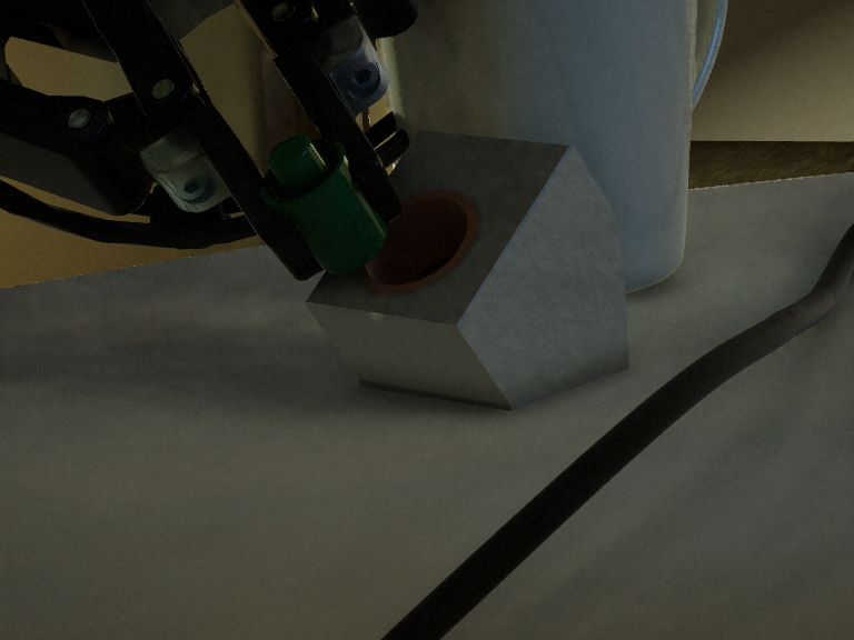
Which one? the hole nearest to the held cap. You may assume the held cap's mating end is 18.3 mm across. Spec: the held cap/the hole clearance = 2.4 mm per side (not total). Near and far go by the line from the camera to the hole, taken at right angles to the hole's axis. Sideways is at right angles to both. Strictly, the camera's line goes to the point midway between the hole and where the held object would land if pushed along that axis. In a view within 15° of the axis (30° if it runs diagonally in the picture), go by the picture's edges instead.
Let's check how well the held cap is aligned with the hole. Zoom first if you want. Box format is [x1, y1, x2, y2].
[170, 0, 570, 400]
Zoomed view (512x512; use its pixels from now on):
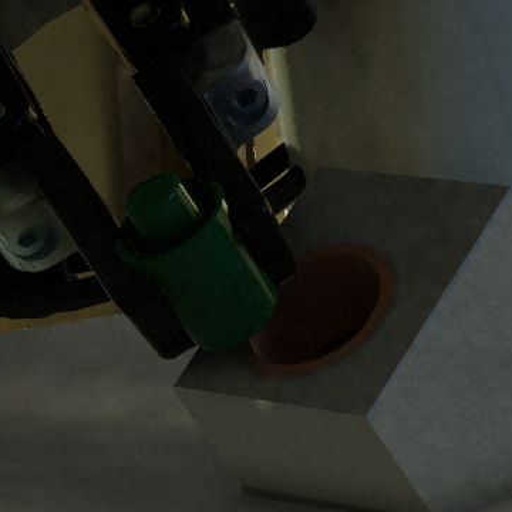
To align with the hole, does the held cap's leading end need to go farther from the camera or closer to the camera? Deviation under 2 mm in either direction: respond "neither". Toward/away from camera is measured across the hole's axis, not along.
Closer
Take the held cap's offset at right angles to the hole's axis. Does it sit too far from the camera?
Yes.
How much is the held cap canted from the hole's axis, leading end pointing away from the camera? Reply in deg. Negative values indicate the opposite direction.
-4
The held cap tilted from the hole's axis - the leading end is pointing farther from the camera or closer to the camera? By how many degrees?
4° closer
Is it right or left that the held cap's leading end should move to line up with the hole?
Right
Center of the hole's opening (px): (314, 308)
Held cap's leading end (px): (235, 315)
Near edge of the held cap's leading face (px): (250, 338)
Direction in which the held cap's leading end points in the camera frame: [0.46, 0.68, 0.57]
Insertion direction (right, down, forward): [0.44, 0.64, 0.63]
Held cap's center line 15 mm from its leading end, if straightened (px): (191, 253)
